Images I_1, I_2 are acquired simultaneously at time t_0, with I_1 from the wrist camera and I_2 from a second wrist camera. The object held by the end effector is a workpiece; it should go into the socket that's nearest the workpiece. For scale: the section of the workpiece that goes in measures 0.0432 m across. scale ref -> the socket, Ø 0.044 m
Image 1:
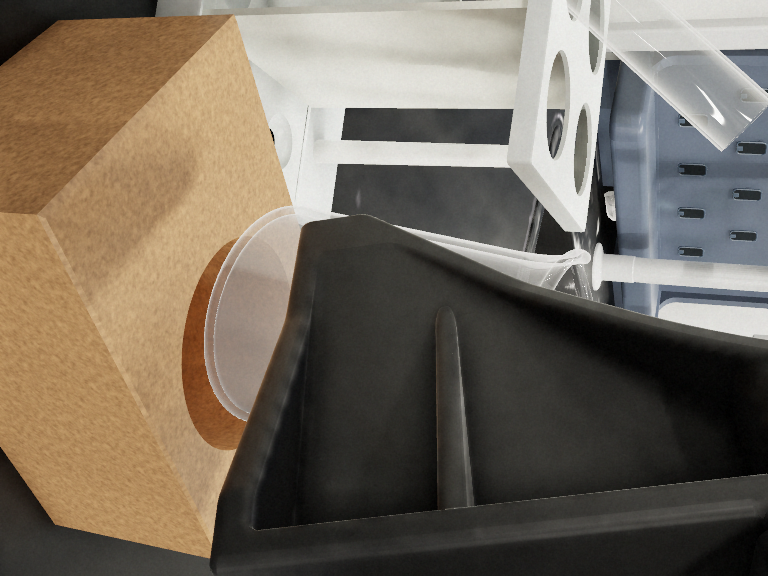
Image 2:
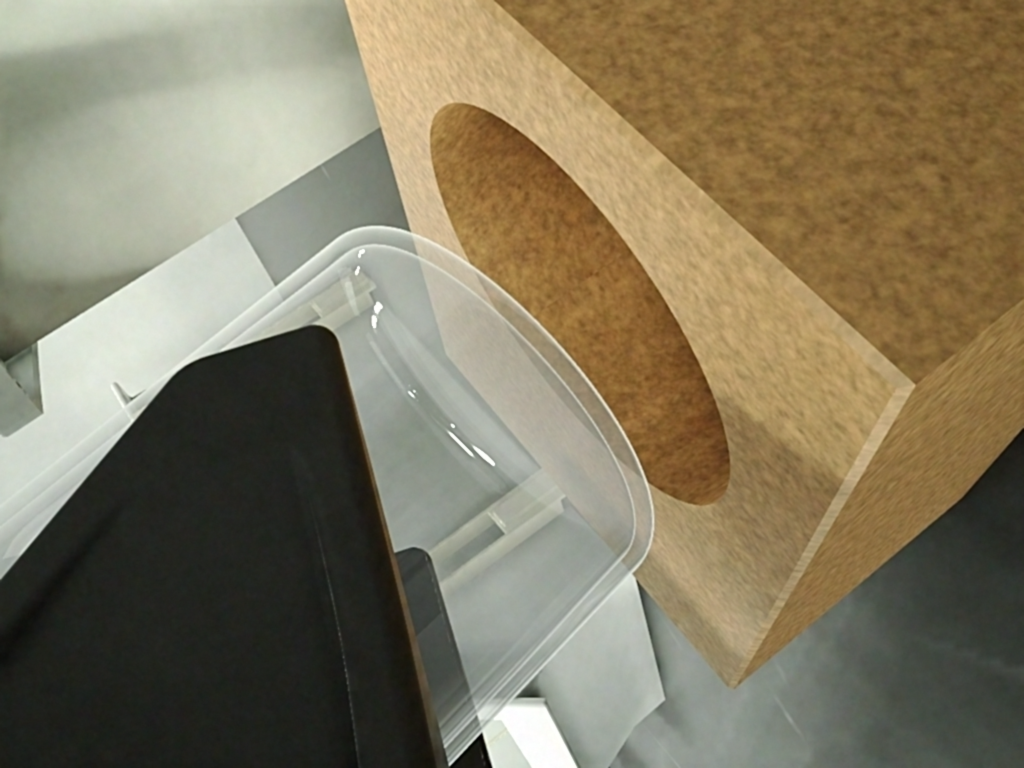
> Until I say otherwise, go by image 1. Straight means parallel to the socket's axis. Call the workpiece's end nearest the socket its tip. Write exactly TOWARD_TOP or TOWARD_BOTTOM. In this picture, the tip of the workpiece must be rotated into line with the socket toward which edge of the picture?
TOWARD_BOTTOM
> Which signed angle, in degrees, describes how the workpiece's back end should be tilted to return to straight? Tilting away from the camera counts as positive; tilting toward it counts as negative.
+4°
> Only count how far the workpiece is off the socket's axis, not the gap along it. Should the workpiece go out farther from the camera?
Yes
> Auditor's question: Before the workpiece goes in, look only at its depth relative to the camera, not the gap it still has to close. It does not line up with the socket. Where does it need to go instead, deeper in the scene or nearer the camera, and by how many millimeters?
Deeper in the scene, 5 mm
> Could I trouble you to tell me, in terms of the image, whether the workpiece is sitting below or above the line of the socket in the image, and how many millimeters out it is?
Above, 7 mm
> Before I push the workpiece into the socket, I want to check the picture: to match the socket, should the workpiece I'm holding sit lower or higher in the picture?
lower
